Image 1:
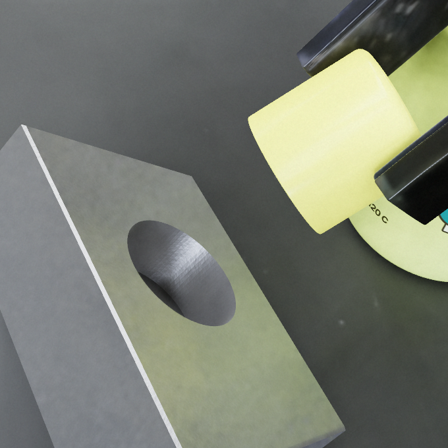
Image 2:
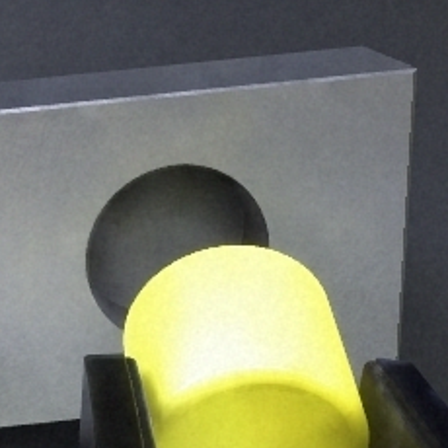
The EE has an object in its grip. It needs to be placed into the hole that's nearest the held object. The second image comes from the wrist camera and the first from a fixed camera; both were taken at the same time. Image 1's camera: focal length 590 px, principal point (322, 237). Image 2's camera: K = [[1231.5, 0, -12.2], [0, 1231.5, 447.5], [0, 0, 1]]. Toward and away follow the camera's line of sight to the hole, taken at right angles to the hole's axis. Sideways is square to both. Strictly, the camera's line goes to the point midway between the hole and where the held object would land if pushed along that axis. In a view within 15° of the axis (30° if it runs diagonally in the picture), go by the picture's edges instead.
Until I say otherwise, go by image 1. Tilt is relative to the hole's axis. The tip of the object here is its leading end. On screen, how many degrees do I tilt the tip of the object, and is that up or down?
12.3°, down
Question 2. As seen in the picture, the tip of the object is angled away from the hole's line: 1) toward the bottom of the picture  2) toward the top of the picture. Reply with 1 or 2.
2
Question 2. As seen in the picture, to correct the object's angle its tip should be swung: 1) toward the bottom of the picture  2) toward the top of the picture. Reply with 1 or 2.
1
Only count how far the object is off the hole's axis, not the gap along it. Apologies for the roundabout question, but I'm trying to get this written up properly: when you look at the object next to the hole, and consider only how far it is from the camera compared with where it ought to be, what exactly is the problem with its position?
It's too far from the camera
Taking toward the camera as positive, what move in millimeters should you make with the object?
1.7 mm
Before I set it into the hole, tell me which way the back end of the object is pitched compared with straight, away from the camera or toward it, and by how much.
Away from the camera by 9.3°
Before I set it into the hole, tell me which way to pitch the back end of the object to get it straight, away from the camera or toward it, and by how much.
Toward the camera by 9.3°
